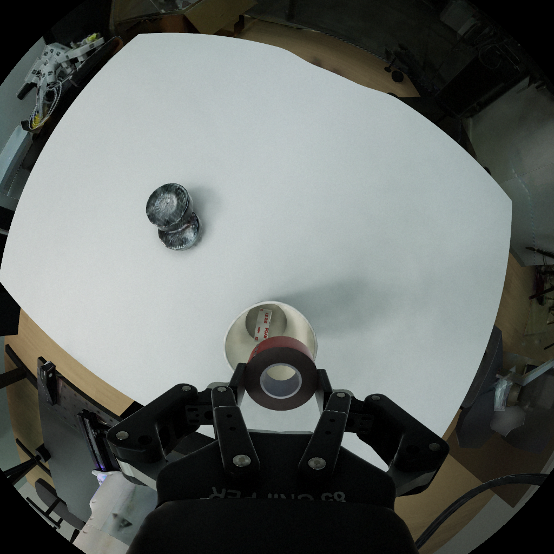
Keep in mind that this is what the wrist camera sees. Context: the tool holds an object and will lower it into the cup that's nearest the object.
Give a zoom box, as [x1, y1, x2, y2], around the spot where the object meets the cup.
[170, 250, 350, 430]
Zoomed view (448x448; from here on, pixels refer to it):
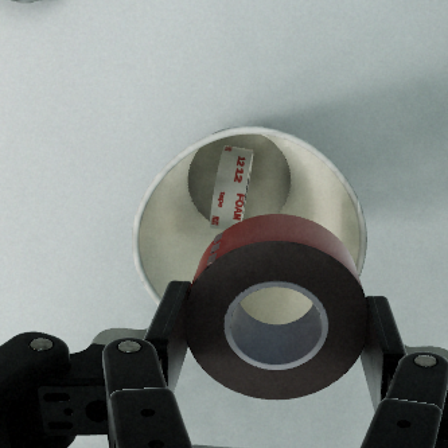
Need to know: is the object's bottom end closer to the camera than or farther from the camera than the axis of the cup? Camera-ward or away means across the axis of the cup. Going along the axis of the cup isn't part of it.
Farther
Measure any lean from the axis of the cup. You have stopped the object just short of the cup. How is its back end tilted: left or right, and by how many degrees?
Left, 6°
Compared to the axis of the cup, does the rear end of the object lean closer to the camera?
No
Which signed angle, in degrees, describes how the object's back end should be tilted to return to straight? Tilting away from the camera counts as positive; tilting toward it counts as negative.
-2°
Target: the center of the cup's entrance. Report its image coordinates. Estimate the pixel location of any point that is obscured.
[250, 244]
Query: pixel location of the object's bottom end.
[276, 289]
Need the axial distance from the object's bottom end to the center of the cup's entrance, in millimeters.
31.9 mm
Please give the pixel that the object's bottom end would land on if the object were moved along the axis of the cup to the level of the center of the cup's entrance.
[267, 258]
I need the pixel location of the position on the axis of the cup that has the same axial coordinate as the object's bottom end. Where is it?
[256, 273]
